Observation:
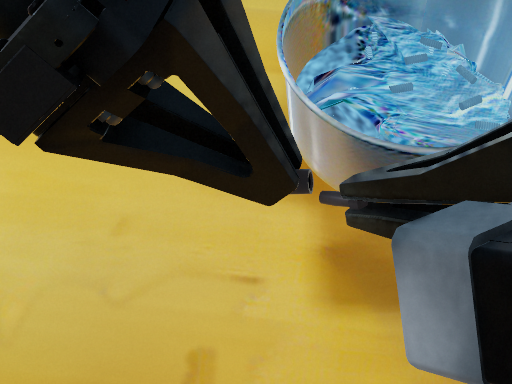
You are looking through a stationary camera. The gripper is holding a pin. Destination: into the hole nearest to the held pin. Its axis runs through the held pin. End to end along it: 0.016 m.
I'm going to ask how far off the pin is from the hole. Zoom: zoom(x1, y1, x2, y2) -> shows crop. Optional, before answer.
zoom(300, 140, 400, 240)
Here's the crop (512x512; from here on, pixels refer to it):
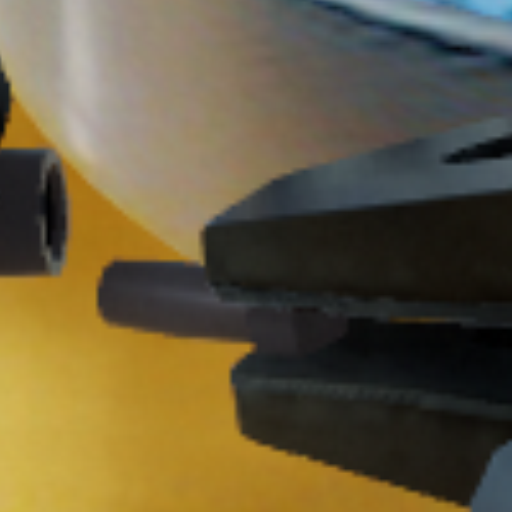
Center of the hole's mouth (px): (54,212)
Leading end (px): (116,293)
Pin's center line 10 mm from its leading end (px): (243,306)
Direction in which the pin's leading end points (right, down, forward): [-0.77, -0.08, 0.63]
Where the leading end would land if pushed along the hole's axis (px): (65,294)
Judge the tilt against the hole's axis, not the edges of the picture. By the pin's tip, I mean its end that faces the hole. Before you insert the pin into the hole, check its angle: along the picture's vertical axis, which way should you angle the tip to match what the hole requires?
Down
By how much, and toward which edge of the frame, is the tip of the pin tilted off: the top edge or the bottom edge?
6.0° toward the top edge
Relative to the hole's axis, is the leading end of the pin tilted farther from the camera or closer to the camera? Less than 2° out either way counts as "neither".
Farther
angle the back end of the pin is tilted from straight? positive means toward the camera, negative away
+22.6°
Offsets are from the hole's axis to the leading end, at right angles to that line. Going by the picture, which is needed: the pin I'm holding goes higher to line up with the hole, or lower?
higher
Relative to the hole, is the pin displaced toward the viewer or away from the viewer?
Away from the viewer
